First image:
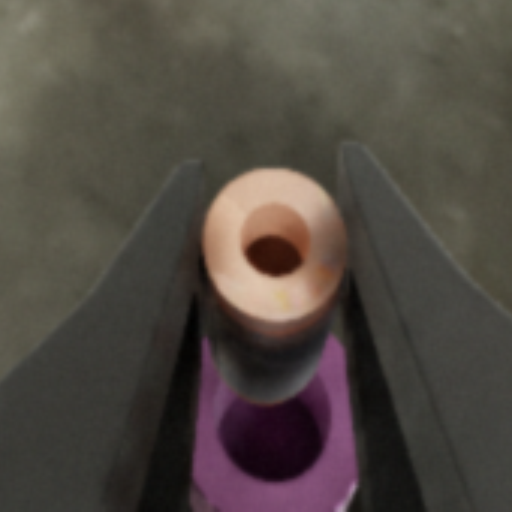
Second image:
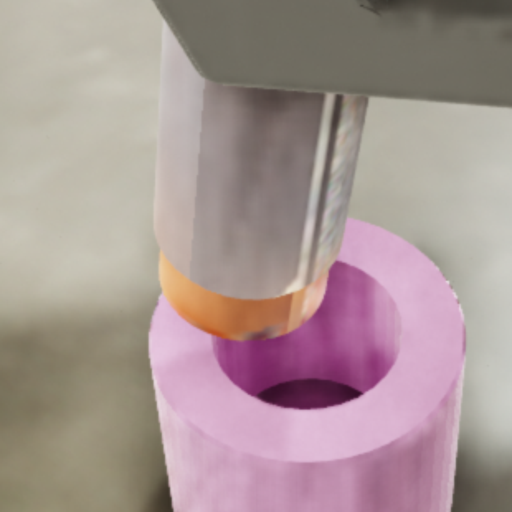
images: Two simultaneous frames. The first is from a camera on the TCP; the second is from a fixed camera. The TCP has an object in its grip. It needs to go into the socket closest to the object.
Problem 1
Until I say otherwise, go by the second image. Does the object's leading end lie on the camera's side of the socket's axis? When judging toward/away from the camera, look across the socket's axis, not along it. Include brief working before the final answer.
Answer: The second image: leading end at (242, 277), socket at (306, 330)
The first image: leading end at (264, 347), socket at (272, 410)
Let g be the gap along the axis, d the offset away from the second image's camera, and s the offset to the right in the second image
s ≈ -6.1 mm
In the second image it looks 5.4 mm out along the axis: 0.61 g + 0.79 d + 0.02 s = 5.4
In the first image it looks -2.3 mm across the axis (right is positive): 0.99 d + 0.12 s = -2.3
Solving: g = 11.1 mm, d = -1.6 mm
=> yes
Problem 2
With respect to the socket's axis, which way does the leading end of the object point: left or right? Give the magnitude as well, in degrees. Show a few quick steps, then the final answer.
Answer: Leading end at (242, 277)
20 mm back along its center line: (259, 135)
If it were straight, that would be at (231, 135)
The difference has a component of 27.4 px right
At about 11.25 px/mm, that's 27.4 / 11.25 = 2.4 mm
Its top leans asin(2.4 / 20) = 7° that way, so its leading end points left
=> 7° left
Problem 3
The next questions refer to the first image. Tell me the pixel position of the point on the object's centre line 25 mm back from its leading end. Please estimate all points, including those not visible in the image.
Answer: (267, 309)
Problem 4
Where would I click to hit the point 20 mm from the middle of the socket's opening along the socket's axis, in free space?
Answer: (276, 371)
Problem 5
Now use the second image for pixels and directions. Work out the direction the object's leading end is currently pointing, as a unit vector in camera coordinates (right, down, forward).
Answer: [-0.06, 0.64, 0.76]
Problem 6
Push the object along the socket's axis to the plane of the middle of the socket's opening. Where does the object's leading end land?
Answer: (247, 345)
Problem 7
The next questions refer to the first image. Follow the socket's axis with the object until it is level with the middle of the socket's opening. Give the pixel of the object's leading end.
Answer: (262, 369)
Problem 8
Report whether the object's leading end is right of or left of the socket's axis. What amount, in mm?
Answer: 2.2 mm left
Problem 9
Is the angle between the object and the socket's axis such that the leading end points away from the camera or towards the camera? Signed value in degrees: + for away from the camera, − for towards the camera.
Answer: 7
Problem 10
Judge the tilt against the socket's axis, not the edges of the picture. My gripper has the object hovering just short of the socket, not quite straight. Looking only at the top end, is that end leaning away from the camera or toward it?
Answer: Toward the camera.
